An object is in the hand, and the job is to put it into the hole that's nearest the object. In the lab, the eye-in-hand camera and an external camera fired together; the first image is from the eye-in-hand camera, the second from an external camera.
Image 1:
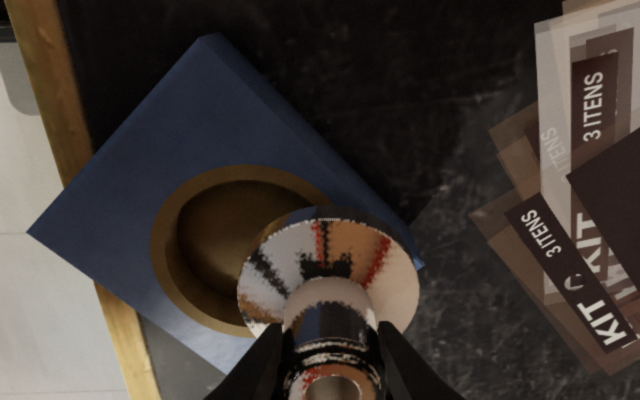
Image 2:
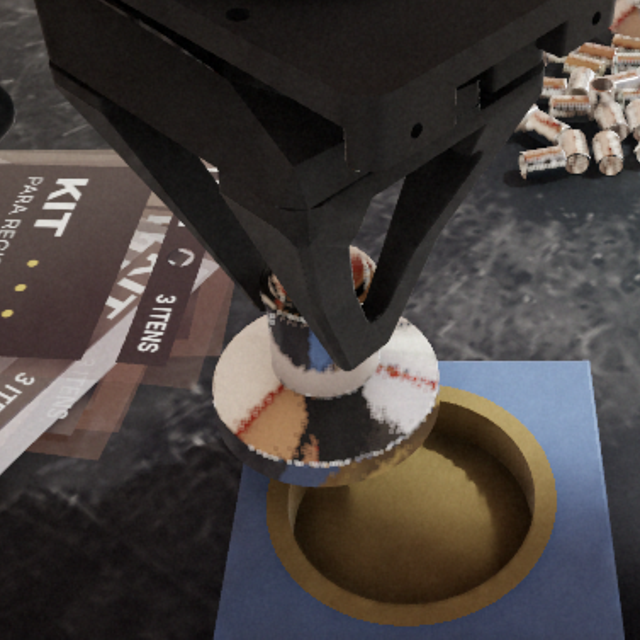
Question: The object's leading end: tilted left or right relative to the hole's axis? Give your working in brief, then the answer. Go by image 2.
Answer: Leading end at [328, 396]
10 mm back along its center line: [326, 369]
If it were straight, that would be at [325, 370]
The difference has a component of 1.1 px right
At about 4.08 px/mm, that's 1.1 / 4.08 = 0.3 mm
Its rear end leans asin(0.3 / 10) = 2° that way, so its leading end points left
Final answer: Left

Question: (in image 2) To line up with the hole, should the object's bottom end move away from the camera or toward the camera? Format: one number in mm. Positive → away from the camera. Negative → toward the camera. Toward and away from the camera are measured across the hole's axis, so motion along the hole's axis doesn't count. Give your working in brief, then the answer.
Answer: Image 2: leading end at [328, 396], hole at [412, 492]
Image 1: leading end at [327, 282], hole at [252, 259]
Let g be the gap along the axis, d the offset away from image 2's camera, and s the offset to the right in image 2
s ≈ -19.0 mm
In image 2 it looks 25.0 mm out along the axis: 0.58 g + 0.81 d + 0.05 s = 25.0
In image 1 it looks 25.3 mm across the axis (right is positive): 0.91 d - 0.42 s = 25.3
Solving: g = 18.2 mm, d = 19.0 mm
Final answer: -19.0
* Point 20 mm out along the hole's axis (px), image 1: [244, 293]
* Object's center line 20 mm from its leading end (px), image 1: [329, 326]
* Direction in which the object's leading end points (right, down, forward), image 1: [-0.01, -0.44, 0.90]
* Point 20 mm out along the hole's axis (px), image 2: [409, 443]
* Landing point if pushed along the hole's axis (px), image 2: [333, 440]
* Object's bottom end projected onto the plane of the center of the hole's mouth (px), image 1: [326, 254]
